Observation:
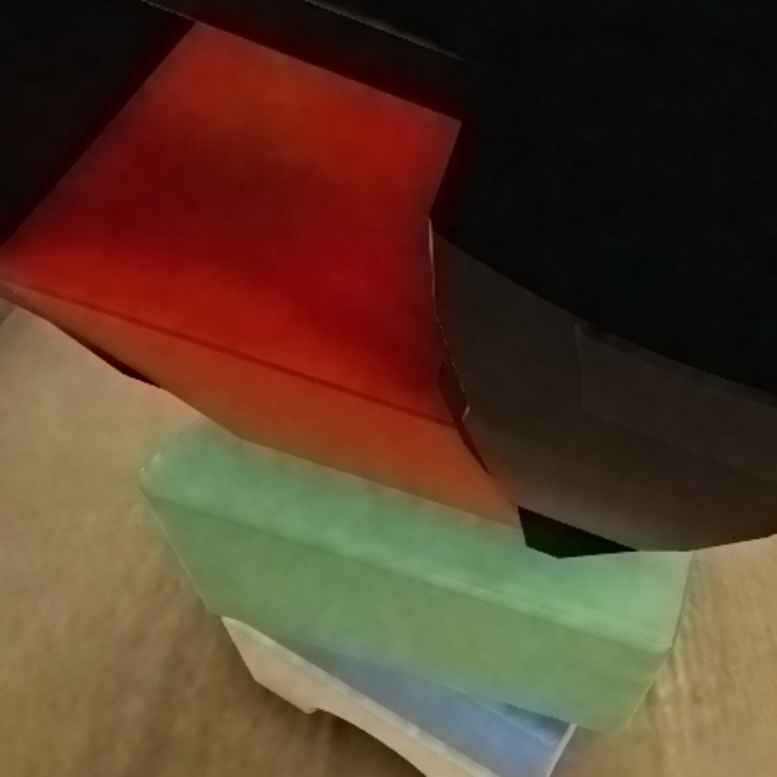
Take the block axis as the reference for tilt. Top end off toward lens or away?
toward
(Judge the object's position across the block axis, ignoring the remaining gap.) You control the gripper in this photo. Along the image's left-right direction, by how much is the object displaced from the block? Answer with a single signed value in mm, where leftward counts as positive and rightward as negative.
+2.0 mm
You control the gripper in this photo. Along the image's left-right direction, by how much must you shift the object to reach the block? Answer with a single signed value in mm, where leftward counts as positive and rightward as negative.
-2.0 mm
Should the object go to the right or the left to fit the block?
It should go to the right.
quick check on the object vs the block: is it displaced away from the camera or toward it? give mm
away from the camera, 1.9 mm
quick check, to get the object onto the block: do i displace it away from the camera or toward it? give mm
toward the camera, 1.9 mm
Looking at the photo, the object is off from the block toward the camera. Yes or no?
No
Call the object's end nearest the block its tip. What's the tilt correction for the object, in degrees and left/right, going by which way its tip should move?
10° left
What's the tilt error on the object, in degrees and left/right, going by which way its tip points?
10° right
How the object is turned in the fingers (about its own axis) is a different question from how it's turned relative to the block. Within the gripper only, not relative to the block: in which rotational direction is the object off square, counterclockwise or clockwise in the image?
Counterclockwise
